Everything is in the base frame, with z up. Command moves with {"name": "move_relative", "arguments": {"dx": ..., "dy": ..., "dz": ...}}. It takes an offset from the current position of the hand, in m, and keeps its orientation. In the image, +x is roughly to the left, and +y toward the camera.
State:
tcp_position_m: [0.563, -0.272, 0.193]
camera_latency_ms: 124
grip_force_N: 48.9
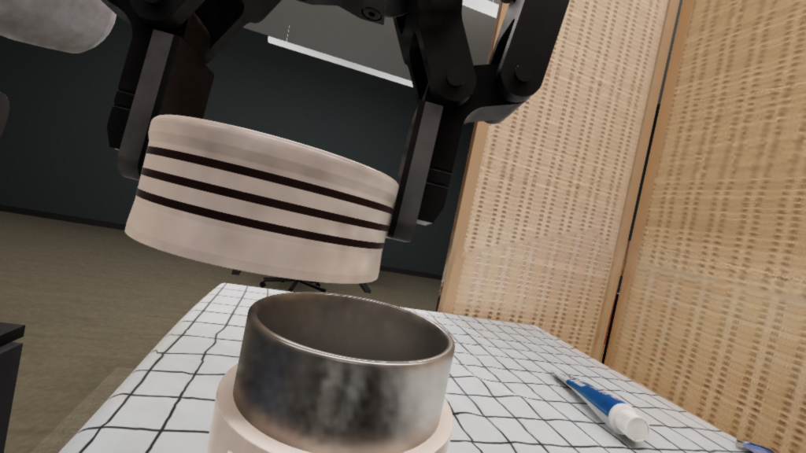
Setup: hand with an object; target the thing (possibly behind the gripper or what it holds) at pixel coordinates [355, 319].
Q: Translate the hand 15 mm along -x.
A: {"name": "move_relative", "arguments": {"dx": -0.015, "dy": 0.000, "dz": 0.000}}
